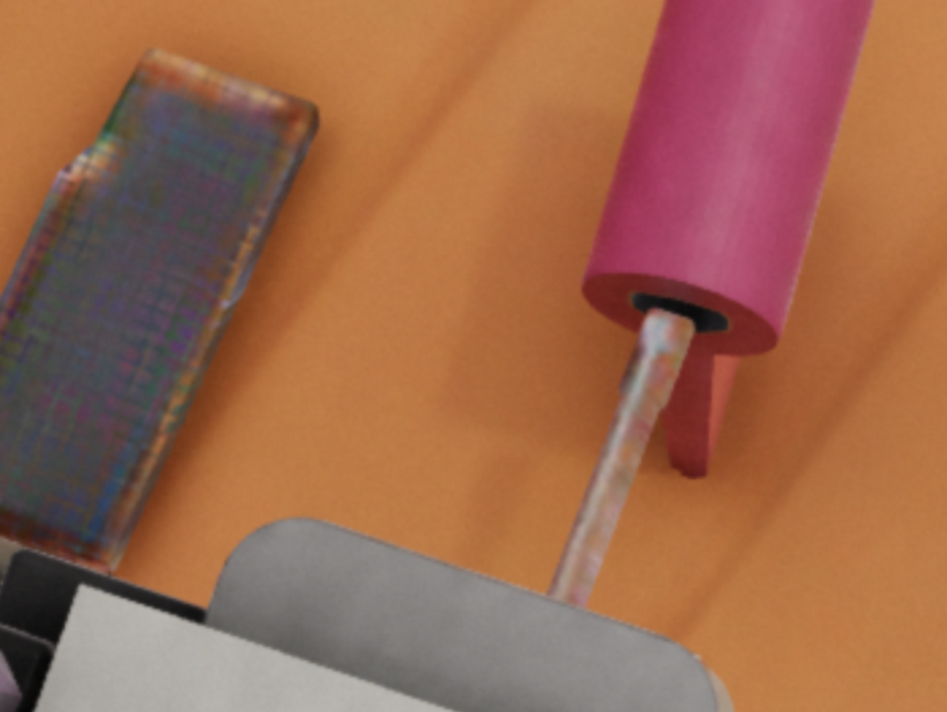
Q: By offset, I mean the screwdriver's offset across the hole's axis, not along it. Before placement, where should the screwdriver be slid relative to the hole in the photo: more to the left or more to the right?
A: It should be slid more to the right.
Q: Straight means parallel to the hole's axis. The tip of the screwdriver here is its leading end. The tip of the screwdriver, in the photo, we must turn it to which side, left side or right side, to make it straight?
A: left
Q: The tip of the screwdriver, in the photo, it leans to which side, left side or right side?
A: right
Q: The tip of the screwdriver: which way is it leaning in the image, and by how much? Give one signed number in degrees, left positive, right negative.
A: -4.3°
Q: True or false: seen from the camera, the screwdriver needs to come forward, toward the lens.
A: False
